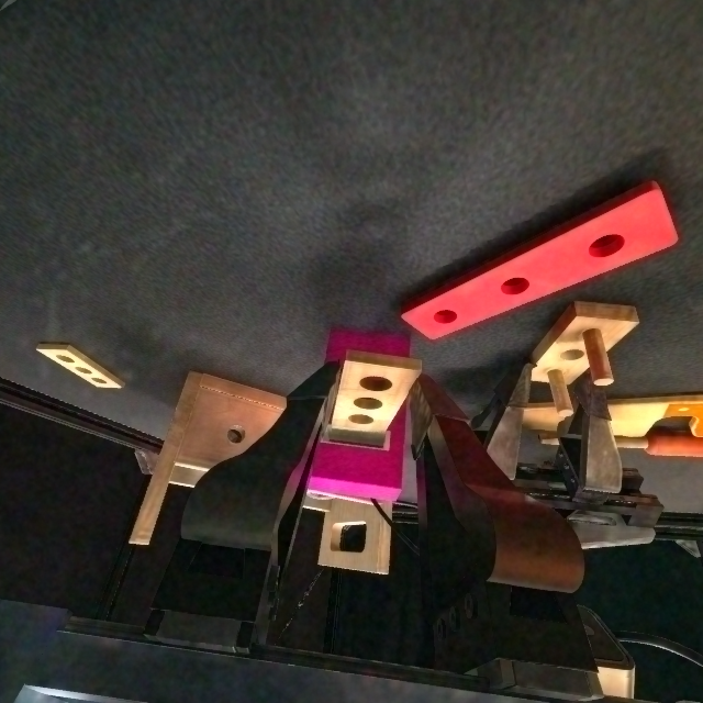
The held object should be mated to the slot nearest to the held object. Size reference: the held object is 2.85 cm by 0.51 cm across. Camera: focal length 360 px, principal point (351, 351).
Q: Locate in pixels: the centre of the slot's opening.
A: (354, 436)
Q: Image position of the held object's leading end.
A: (358, 424)
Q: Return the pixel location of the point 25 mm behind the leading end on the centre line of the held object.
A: (365, 406)
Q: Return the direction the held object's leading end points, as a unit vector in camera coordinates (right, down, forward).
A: [-0.12, 0.52, 0.85]
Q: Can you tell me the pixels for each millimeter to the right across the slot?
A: 1.9
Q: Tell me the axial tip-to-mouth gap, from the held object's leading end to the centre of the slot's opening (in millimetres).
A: 2
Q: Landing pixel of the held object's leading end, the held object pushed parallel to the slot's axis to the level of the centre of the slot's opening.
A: (358, 425)
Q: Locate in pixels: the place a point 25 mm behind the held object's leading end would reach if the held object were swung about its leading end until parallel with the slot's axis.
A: (357, 406)
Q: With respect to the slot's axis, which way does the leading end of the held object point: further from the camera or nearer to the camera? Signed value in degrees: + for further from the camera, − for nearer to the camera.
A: 0
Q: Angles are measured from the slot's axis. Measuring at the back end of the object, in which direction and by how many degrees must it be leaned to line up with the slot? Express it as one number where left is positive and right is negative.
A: +8°
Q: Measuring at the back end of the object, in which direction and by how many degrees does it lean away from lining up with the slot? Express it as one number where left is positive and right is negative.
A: -8°
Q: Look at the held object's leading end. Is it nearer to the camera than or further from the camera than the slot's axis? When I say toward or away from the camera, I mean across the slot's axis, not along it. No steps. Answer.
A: Further
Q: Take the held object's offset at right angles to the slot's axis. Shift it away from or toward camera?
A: Toward
